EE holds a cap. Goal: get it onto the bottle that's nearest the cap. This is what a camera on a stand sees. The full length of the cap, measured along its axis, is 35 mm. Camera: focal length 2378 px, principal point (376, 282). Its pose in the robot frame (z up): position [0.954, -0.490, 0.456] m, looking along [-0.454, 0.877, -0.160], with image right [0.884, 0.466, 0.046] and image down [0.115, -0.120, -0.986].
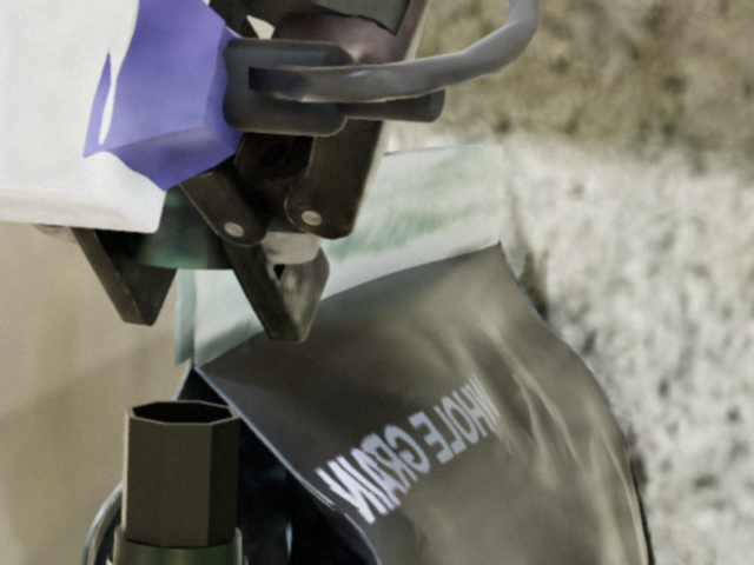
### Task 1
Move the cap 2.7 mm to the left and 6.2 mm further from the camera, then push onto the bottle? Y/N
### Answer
Yes. It's already straight, so go ahead.
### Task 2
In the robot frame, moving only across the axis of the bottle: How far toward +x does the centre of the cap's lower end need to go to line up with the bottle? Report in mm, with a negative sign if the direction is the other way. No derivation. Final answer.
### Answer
-5.6
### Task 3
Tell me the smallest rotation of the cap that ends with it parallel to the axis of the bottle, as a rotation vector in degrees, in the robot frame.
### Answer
[0, 0, 0]
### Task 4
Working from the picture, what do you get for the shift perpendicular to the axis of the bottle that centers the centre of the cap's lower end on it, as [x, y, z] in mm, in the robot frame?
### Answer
[-5.6, 3.8, 0.0]
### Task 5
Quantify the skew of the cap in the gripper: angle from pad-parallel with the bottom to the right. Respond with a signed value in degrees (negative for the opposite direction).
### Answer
0
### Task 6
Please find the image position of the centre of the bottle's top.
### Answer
(182, 412)
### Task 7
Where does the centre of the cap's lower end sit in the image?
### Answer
(200, 258)
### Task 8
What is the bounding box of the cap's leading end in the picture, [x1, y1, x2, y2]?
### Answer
[127, 247, 273, 270]
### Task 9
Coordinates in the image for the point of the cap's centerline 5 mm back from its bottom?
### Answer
(201, 234)
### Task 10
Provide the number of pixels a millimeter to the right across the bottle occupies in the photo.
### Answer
4.7
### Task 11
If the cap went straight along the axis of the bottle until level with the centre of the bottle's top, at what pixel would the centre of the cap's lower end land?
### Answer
(195, 419)
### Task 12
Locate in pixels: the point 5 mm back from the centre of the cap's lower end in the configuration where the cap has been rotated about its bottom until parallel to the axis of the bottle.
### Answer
(201, 234)
